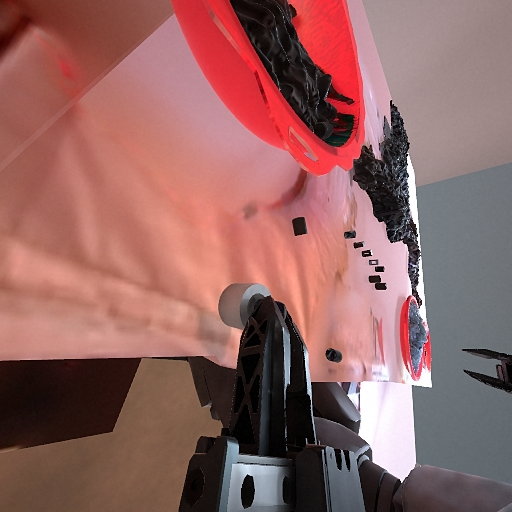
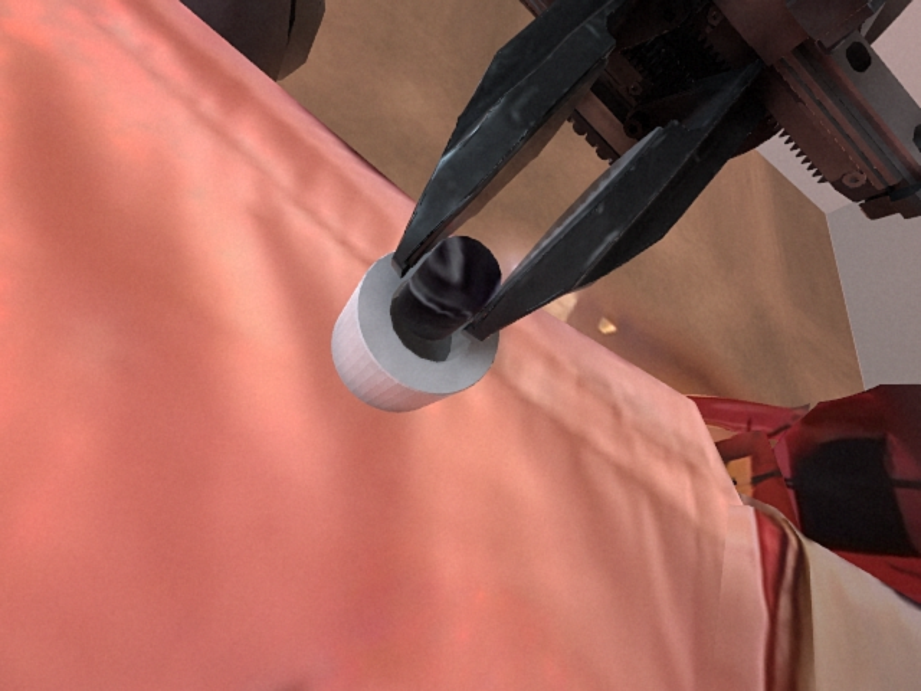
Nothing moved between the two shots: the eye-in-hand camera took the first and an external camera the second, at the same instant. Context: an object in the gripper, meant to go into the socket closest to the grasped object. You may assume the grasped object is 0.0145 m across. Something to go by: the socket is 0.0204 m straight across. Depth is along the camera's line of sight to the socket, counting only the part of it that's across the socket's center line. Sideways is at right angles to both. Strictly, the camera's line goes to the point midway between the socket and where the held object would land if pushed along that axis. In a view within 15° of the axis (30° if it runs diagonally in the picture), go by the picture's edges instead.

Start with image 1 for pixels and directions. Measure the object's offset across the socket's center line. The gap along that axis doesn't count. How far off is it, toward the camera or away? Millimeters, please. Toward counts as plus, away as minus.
-2 mm

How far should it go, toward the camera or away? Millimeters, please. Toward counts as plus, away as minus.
+2 mm

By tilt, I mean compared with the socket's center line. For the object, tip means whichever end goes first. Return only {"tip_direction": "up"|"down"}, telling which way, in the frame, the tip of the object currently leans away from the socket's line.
{"tip_direction": "up"}

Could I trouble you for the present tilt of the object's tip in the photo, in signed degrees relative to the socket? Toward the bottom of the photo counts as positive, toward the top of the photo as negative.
-3°
